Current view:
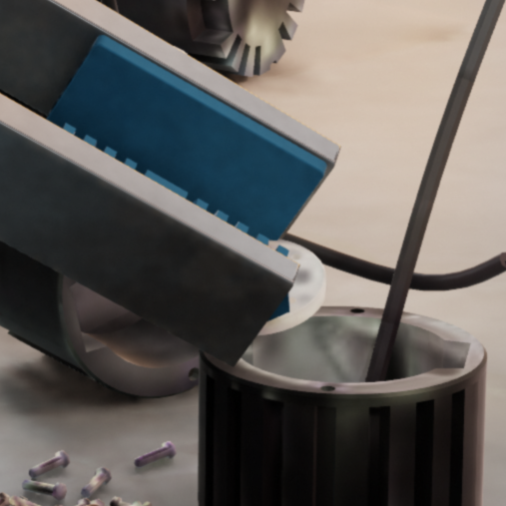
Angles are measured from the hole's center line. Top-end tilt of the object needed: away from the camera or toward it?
The top end needs tilting 19.4° away from the camera.
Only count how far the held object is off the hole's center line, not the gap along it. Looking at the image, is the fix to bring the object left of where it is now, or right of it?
The fix is to bring it right.
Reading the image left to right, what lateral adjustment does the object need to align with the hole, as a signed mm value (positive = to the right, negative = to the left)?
+15.8 mm
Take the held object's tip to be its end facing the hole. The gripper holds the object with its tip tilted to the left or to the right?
The tip is tilted to the right.
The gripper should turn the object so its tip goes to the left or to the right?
So the tip goes to the left.
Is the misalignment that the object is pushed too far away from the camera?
Yes
